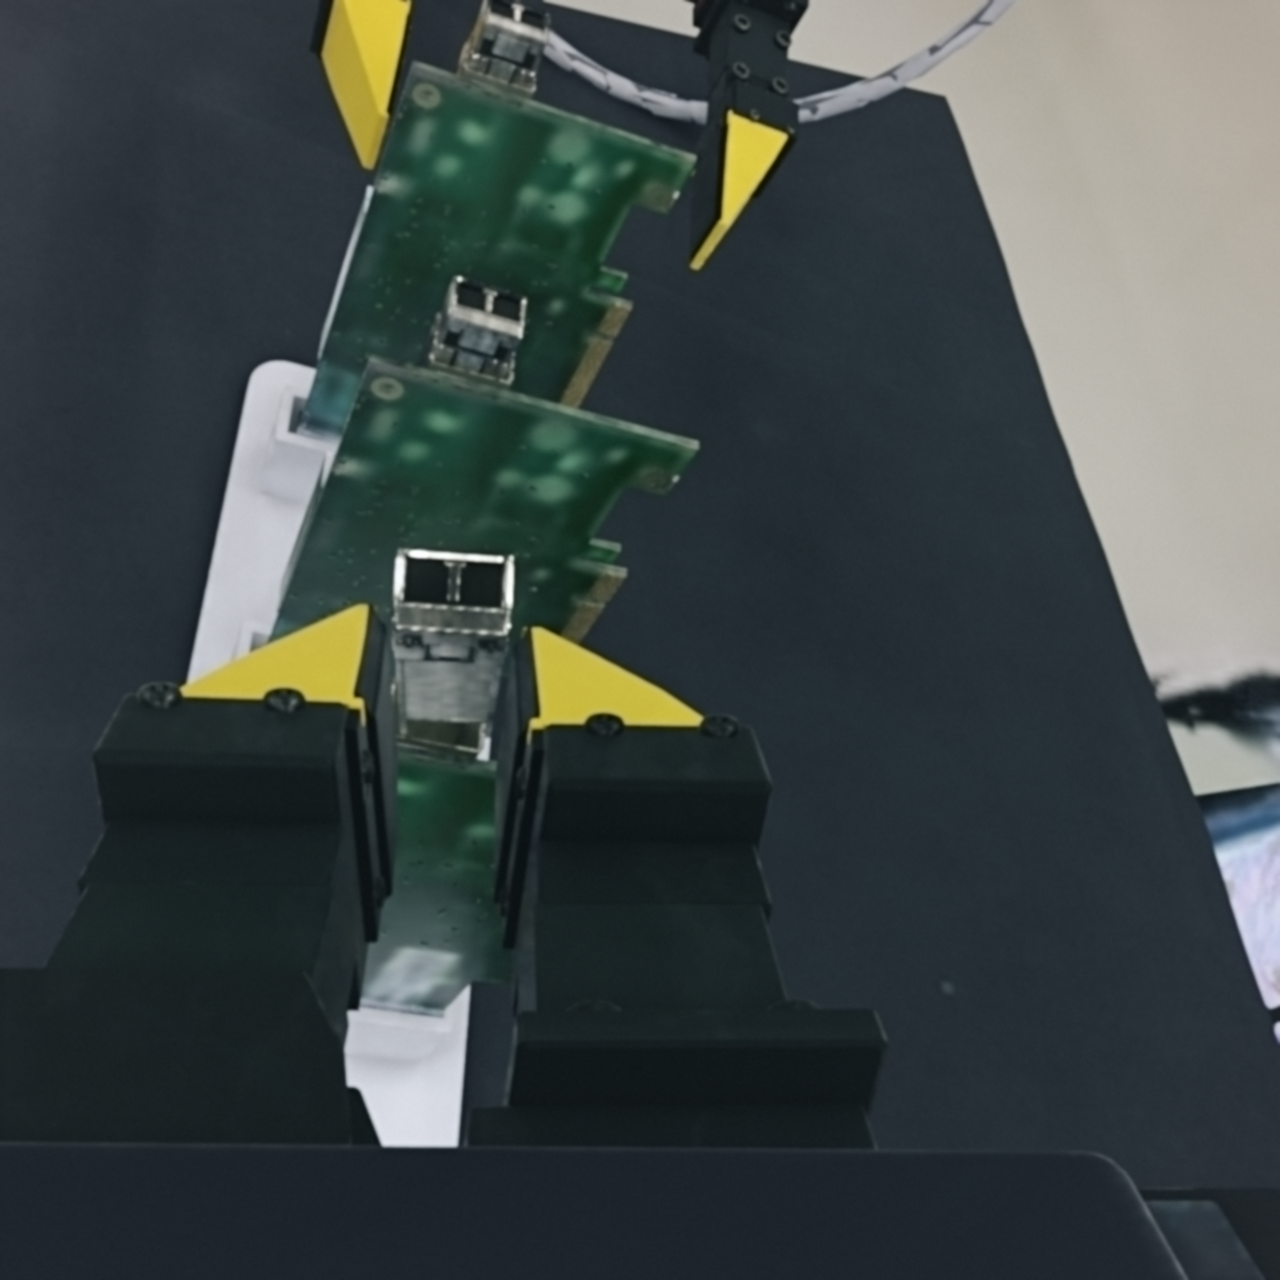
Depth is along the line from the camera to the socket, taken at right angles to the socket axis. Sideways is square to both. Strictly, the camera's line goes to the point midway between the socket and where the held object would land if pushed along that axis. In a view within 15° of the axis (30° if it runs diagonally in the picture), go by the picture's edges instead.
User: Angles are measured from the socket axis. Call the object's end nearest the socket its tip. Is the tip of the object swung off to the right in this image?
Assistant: Yes.
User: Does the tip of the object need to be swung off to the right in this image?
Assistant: No.
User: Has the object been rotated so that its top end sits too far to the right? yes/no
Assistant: no
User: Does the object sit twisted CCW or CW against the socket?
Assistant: It sits twisted 3° CCW.
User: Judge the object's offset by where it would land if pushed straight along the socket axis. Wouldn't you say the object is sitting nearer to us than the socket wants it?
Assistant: Yes
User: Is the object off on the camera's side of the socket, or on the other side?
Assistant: the camera's side
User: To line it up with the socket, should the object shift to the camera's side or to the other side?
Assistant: the other side
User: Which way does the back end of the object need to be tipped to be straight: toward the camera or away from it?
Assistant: The back end needs to be tipped away from the camera.
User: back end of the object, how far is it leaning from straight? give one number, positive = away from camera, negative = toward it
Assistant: -18°
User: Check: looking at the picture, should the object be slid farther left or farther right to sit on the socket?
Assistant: Farther left
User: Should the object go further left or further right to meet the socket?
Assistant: left
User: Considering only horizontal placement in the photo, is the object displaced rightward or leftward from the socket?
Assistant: It's displaced rightward.
